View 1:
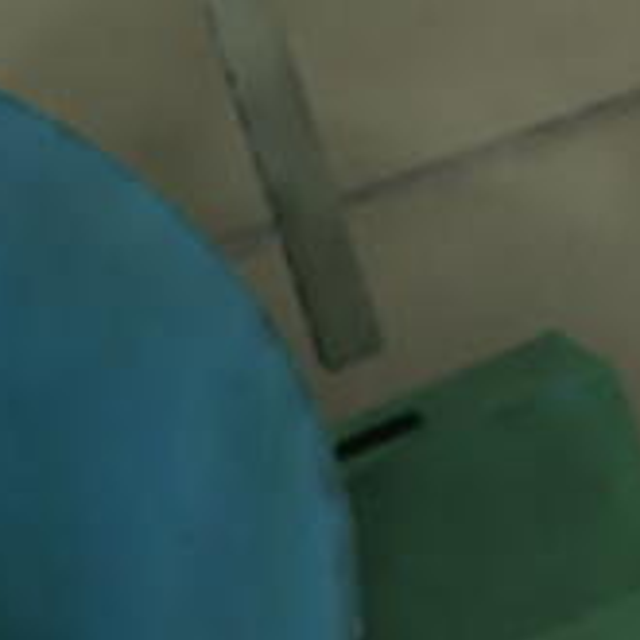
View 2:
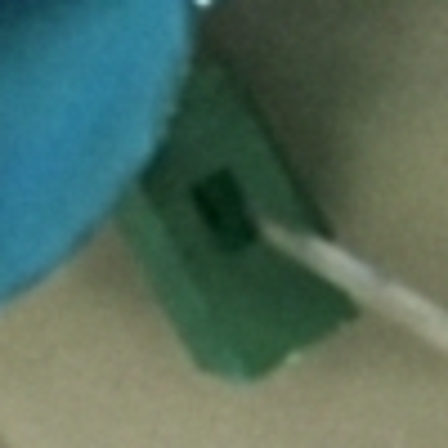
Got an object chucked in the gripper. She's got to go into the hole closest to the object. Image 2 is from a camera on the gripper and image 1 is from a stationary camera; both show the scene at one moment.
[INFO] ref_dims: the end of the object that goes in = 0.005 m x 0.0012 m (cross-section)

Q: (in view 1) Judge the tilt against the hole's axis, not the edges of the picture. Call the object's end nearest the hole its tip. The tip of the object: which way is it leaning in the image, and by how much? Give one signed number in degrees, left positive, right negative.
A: 4°
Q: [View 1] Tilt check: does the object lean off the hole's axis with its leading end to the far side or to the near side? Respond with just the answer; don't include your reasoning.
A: Far side
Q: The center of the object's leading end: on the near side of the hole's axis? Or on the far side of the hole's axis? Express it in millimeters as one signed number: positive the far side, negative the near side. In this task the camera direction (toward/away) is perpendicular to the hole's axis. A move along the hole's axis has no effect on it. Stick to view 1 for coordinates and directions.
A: 1.3
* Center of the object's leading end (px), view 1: (355, 360)
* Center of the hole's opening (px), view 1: (368, 439)
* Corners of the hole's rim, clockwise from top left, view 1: (304, 456), (415, 408), (432, 421), (320, 470)
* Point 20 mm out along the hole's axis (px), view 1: (268, 184)
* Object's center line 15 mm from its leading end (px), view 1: (296, 171)
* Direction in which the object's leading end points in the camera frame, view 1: [0.28, 0.90, 0.34]
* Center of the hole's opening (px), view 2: (226, 212)
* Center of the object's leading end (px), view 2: (260, 220)
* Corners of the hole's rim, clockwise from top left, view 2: (186, 187), (227, 163), (266, 235), (225, 260)
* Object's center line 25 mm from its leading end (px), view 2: (329, 264)
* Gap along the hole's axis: 5.4 mm
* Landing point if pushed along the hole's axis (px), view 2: (241, 217)
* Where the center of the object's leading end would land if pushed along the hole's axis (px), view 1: (381, 428)
